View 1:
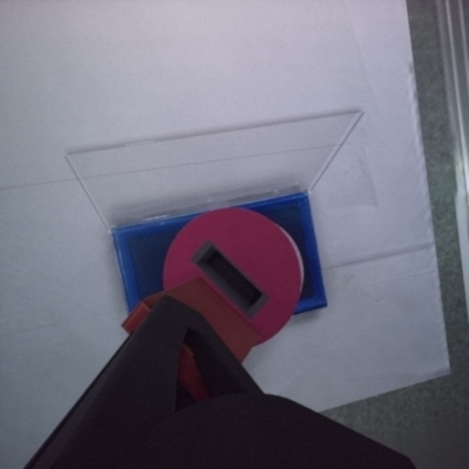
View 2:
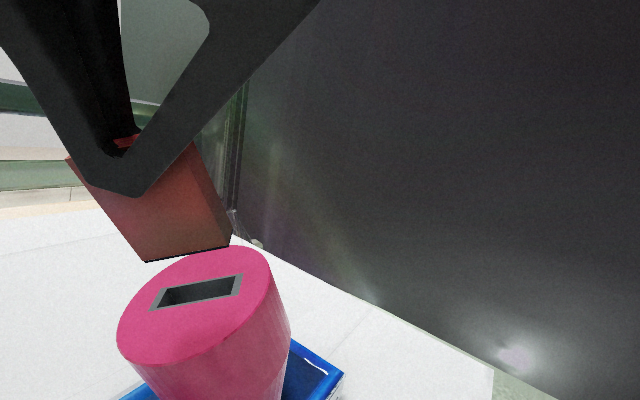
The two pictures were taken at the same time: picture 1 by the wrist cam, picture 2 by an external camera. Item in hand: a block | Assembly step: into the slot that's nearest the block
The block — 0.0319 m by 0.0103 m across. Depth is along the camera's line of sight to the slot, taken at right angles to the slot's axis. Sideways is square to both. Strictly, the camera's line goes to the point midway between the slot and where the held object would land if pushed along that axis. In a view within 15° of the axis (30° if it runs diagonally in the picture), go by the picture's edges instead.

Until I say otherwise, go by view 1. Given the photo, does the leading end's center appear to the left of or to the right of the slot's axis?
right
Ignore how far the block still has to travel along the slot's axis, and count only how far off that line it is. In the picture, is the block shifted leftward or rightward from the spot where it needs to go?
It's shifted rightward.
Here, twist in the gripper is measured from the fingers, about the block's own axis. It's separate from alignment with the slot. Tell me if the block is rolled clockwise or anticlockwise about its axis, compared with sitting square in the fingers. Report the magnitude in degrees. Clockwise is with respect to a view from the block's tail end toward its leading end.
1° anticlockwise
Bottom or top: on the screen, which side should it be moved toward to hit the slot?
top
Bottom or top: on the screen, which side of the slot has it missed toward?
bottom
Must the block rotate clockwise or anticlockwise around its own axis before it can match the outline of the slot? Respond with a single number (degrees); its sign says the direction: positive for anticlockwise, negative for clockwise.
0
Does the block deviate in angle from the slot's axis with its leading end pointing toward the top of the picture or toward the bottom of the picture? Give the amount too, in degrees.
4° up
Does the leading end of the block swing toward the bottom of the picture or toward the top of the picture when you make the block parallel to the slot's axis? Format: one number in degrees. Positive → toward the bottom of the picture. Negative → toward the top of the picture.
4
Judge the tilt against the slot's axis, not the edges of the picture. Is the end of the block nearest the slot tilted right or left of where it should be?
right
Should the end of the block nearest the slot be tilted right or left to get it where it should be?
left
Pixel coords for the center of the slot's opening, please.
[228, 278]
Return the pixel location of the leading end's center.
[221, 314]
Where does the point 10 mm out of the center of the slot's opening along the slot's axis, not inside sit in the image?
[223, 280]
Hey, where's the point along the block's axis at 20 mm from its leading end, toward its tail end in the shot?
[202, 329]
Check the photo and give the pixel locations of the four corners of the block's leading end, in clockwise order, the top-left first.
[200, 275], [261, 334], [243, 353], [184, 294]
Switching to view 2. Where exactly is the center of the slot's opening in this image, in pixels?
[197, 291]
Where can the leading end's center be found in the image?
[190, 246]
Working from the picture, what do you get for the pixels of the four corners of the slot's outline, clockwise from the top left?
[166, 288], [235, 275], [230, 294], [156, 308]
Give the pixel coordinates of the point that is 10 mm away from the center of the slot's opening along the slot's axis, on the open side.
[188, 274]
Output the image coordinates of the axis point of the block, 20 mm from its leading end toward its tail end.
[165, 203]
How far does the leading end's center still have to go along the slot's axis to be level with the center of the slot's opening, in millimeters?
27.8 mm
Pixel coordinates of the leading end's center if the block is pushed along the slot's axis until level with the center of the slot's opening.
[217, 297]
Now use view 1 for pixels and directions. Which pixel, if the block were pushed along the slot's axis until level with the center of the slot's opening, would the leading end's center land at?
[237, 303]
